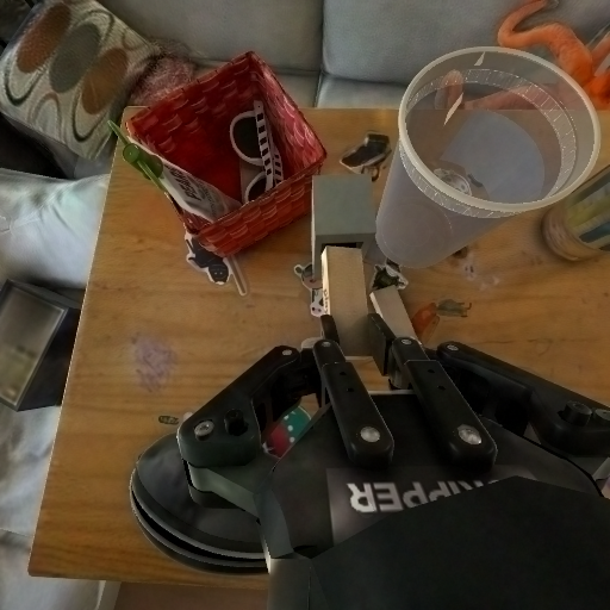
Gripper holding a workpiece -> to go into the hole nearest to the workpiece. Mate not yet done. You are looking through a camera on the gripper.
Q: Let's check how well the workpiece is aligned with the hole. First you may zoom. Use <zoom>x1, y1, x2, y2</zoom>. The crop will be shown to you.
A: <zoom>270, 200, 460, 390</zoom>
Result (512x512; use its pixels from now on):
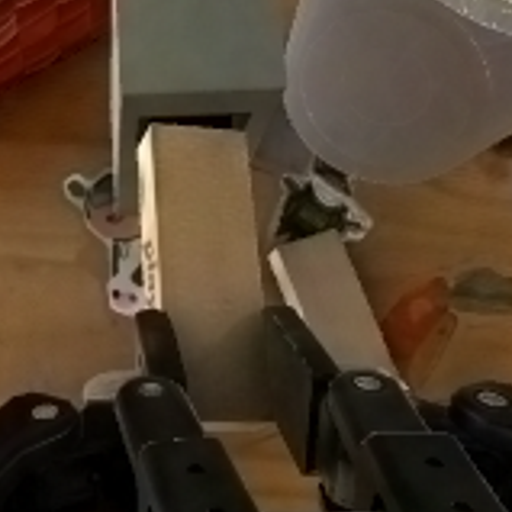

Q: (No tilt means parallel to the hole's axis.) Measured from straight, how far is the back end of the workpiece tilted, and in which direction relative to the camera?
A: 8°, toward the camera

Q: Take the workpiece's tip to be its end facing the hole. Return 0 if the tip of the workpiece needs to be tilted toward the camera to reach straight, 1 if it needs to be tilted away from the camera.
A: 0

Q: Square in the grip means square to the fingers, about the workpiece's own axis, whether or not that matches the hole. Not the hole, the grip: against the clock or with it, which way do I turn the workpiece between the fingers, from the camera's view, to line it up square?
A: against

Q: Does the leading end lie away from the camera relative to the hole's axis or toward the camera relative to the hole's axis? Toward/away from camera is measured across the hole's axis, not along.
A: Toward

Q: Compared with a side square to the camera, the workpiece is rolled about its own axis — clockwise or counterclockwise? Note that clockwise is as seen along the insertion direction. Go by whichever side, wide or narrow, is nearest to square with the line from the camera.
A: Clockwise

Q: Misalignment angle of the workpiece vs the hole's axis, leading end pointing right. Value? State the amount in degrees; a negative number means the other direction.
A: 0

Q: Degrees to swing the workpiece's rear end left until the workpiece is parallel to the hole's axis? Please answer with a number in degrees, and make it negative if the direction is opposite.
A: 0

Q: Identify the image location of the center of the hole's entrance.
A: (191, 127)

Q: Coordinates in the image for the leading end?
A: (190, 140)

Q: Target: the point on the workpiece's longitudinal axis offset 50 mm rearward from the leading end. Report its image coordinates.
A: (204, 324)

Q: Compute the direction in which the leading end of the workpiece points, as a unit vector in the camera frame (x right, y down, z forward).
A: [-0.02, -0.94, 0.34]

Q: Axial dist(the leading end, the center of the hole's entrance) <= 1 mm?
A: No

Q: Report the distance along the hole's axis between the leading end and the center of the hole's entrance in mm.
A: 10.2 mm

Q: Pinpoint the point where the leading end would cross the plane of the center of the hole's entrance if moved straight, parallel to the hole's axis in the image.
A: (187, 104)

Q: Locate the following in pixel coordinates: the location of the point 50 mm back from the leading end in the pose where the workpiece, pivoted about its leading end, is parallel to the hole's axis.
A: (203, 330)

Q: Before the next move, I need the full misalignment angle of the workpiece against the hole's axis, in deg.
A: 8°
